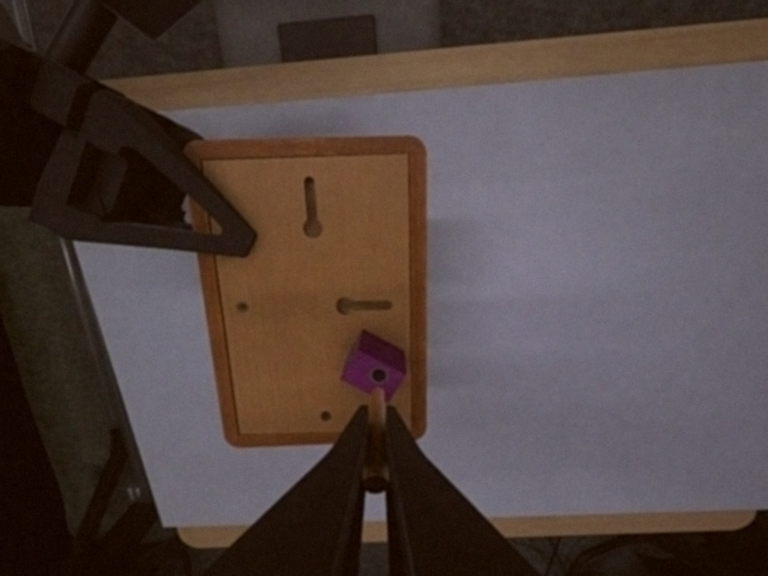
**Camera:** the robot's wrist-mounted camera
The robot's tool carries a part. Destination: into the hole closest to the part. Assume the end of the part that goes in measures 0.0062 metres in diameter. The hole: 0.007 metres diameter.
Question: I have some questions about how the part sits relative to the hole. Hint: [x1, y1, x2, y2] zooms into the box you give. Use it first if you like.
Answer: [320, 360, 430, 470]
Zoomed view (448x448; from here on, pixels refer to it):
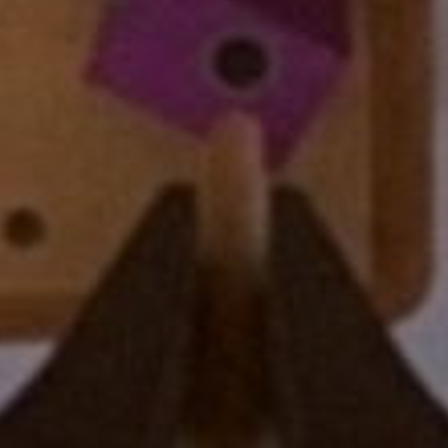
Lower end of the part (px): (235, 132)
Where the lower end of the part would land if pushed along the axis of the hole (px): (241, 47)
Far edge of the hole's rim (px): (238, 89)
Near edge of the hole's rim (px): (242, 35)
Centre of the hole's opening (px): (240, 62)
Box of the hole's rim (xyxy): [210, 35, 270, 89]
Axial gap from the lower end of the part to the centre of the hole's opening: 17.1 mm
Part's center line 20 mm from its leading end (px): (231, 282)

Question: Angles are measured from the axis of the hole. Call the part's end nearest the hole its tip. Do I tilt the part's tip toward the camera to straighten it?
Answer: No.

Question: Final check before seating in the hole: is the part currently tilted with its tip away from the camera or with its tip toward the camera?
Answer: It is tilted with its tip 4.7° toward the camera.
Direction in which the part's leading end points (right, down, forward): [0.00, -0.32, 0.95]

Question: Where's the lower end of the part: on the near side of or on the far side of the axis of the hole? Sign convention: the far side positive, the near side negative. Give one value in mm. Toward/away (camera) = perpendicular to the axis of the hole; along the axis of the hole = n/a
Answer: -2.0

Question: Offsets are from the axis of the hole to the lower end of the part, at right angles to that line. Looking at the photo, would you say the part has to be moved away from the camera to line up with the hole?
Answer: Yes
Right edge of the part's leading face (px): (260, 134)
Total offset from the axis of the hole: 2.0 mm
